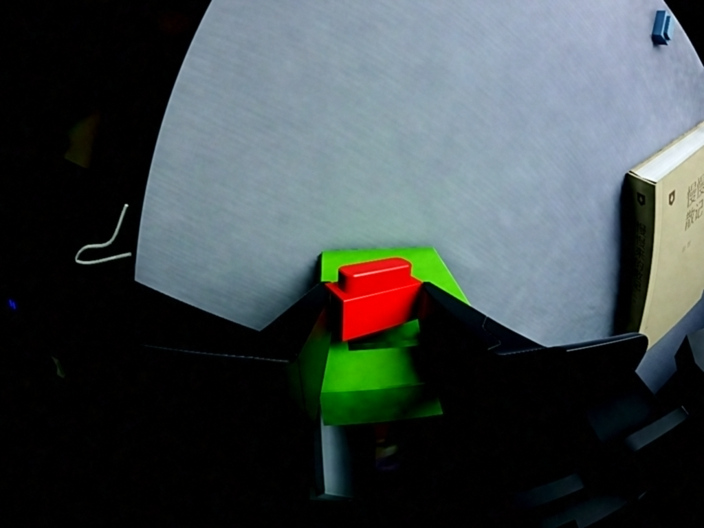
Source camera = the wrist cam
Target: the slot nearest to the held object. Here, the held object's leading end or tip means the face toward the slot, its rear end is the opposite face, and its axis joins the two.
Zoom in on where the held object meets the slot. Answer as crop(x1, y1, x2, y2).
crop(230, 220, 460, 450)
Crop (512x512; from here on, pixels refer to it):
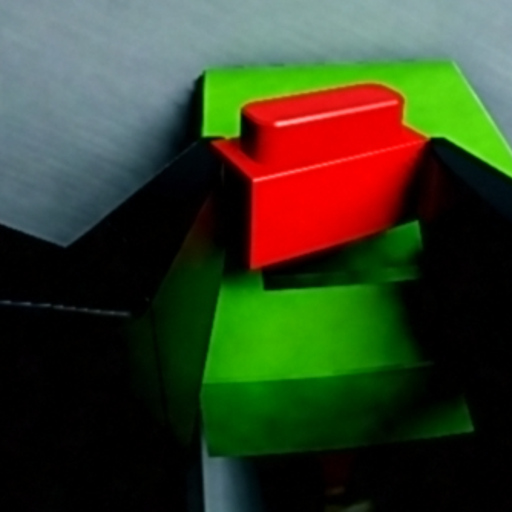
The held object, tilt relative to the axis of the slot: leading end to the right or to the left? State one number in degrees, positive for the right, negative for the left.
0
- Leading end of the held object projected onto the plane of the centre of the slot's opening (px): (316, 249)
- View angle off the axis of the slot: 47°
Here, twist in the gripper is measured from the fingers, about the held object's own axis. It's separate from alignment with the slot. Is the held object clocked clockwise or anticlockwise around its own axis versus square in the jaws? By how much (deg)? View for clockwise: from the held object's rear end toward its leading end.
28° anticlockwise
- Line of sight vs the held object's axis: 59°
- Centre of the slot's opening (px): (360, 250)
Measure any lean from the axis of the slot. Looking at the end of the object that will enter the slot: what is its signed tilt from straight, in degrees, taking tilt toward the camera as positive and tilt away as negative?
10°
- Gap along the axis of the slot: 6.0 mm
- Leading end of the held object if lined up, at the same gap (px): (363, 223)
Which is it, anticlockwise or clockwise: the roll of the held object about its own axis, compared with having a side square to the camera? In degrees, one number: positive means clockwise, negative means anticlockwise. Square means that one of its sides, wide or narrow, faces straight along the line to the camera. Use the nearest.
-34
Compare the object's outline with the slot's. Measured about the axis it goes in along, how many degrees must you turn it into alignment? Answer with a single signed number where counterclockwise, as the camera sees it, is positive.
-24 degrees
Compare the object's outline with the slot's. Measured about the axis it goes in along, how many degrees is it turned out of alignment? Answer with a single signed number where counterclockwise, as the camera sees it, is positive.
+24 degrees
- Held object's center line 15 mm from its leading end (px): (322, 141)
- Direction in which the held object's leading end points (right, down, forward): [-0.02, 0.94, 0.34]
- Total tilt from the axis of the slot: 10°
